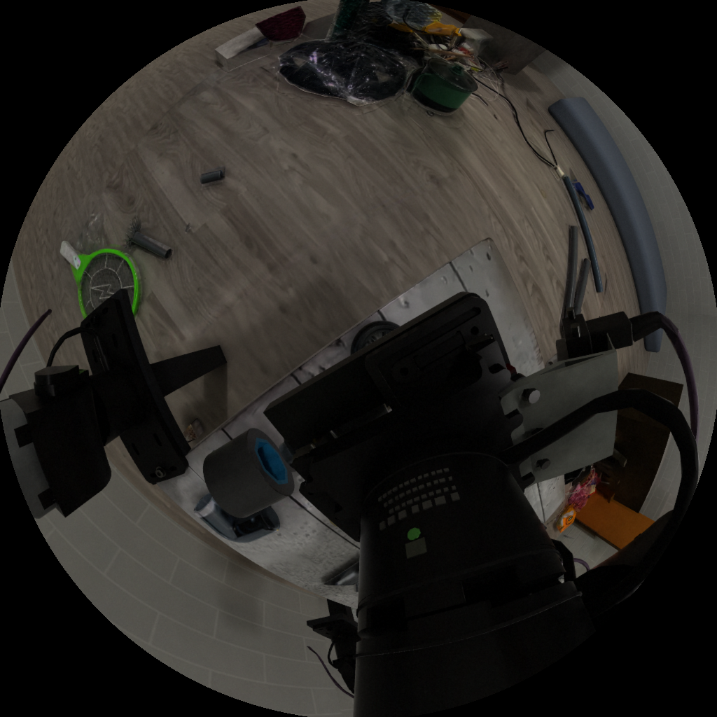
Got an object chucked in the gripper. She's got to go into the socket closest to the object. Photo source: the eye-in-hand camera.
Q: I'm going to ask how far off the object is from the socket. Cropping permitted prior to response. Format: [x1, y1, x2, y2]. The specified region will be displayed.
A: [240, 430, 340, 530]
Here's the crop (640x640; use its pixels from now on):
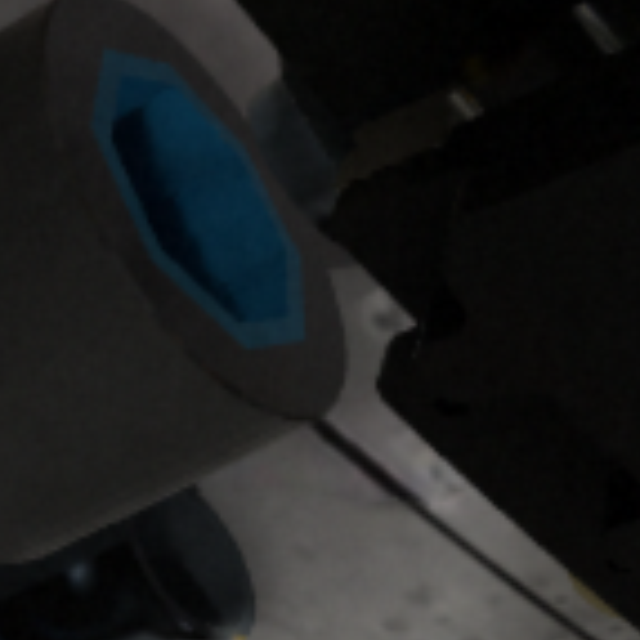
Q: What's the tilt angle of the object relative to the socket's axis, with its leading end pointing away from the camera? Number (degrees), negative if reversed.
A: -2
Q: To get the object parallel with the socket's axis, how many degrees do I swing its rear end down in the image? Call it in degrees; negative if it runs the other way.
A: 5
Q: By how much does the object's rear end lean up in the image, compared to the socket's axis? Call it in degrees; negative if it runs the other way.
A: 5
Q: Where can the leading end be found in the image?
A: (307, 173)
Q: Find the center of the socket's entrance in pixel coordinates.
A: (203, 198)
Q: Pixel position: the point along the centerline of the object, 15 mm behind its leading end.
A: (412, 98)
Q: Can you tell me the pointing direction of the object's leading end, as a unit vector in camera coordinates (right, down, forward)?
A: [-0.79, 0.58, -0.17]
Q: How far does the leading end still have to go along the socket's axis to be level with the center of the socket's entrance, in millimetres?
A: 12 mm
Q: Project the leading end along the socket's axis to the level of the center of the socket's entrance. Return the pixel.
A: (220, 223)
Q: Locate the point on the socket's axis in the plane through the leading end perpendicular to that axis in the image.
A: (290, 148)
